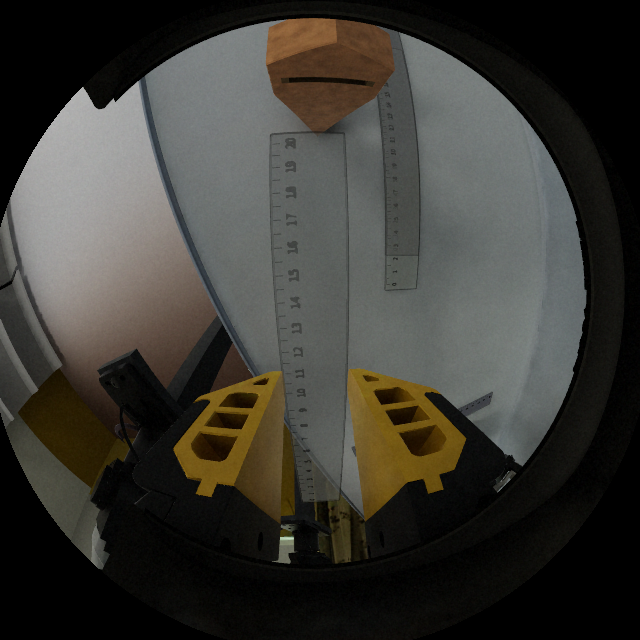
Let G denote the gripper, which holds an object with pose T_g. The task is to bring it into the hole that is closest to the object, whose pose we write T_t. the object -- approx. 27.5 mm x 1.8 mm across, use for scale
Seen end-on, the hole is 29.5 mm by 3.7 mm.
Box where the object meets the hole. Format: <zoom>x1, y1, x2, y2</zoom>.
<zoom>130, 10, 500, 380</zoom>
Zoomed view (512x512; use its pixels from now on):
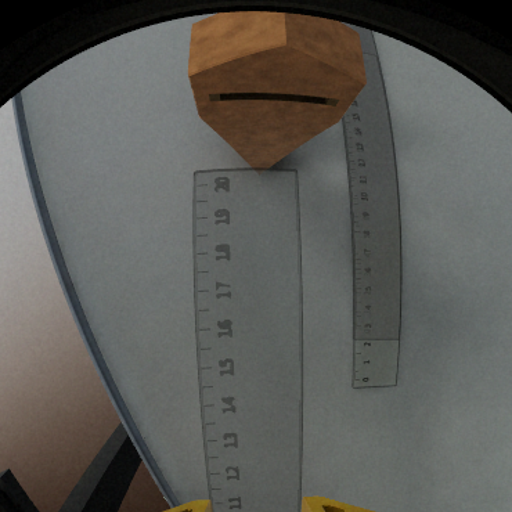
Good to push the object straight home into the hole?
Not yet. Swing the object's back end 8 deg away from the camera, pivoting on its leading end. Move the object 8.1 mm right and 1.6 mm towards the camera. Then slide it straight in.
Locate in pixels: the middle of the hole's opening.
(274, 96)
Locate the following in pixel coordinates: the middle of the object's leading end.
(245, 169)
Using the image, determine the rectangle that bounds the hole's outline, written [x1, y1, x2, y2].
[219, 94, 329, 104]
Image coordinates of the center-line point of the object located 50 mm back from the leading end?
(249, 346)
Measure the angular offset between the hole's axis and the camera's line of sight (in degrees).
56 deg
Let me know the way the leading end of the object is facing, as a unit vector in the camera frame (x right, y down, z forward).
[-0.02, -0.95, -0.31]
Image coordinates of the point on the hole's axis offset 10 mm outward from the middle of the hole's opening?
(275, 123)
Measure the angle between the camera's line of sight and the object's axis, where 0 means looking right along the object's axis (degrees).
61 deg
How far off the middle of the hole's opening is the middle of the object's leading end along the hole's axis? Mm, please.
24.4 mm
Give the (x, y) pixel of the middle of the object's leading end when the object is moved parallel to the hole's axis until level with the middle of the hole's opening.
(245, 100)
